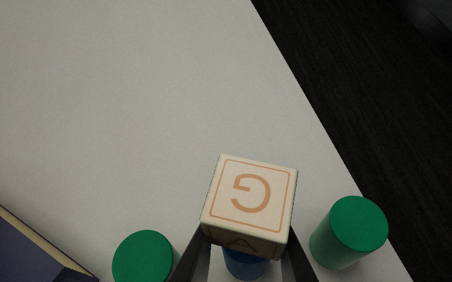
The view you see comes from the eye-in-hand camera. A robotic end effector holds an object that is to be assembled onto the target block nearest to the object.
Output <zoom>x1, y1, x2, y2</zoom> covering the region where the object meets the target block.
<zoom>210, 160, 330, 280</zoom>
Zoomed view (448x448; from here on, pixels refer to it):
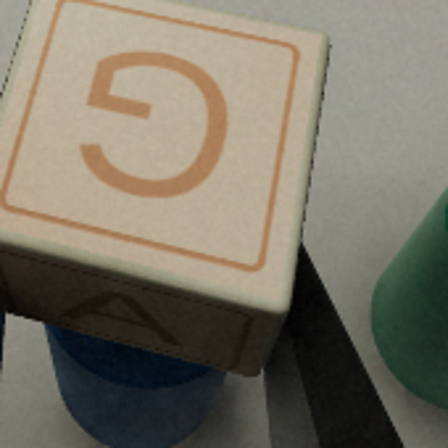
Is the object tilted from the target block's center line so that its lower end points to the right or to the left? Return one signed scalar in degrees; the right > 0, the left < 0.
-1
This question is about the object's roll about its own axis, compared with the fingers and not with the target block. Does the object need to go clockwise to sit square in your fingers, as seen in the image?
No
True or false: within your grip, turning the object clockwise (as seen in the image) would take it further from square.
True
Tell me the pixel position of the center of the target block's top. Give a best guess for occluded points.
[145, 268]
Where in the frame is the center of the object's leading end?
[149, 223]
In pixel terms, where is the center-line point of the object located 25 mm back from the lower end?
[159, 142]
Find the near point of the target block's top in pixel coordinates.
[135, 387]
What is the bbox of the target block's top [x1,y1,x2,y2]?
[34, 161, 259, 388]
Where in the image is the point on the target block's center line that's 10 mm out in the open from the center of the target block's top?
[147, 246]
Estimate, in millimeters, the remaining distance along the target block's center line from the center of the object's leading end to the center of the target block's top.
Hard to tell when looking along the axis: probably 16 to 32 mm. A look from the side would settle it.
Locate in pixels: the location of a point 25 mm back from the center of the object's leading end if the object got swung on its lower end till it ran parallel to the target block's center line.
[156, 144]
